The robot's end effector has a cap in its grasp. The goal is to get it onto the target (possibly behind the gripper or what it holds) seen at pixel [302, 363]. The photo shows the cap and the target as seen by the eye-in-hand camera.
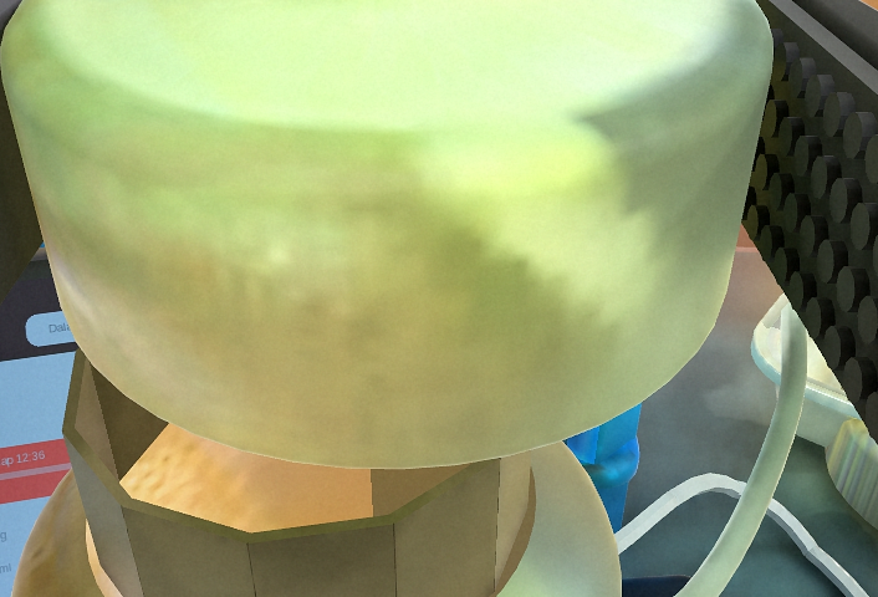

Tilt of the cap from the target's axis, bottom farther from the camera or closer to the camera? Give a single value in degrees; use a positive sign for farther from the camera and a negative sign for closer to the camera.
0
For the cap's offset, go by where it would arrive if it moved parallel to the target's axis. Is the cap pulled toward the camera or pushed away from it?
pulled
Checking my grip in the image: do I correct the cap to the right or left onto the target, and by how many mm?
Left, 11.3 mm
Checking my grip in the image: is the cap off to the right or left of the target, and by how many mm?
Right, 11.3 mm
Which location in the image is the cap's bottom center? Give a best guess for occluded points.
(396, 243)
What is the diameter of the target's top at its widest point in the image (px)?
471
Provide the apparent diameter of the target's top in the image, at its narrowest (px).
295
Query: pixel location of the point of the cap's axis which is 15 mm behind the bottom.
(393, 106)
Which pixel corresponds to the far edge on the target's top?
(301, 240)
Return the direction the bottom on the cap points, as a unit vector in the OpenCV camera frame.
[-0.01, 0.81, 0.59]
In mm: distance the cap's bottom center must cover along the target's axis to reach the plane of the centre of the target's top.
25.9 mm
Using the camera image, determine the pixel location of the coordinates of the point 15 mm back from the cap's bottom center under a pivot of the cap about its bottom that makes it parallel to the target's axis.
(392, 105)
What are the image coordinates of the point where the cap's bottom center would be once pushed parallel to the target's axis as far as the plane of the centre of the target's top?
(402, 434)
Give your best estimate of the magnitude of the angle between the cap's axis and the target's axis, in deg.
0
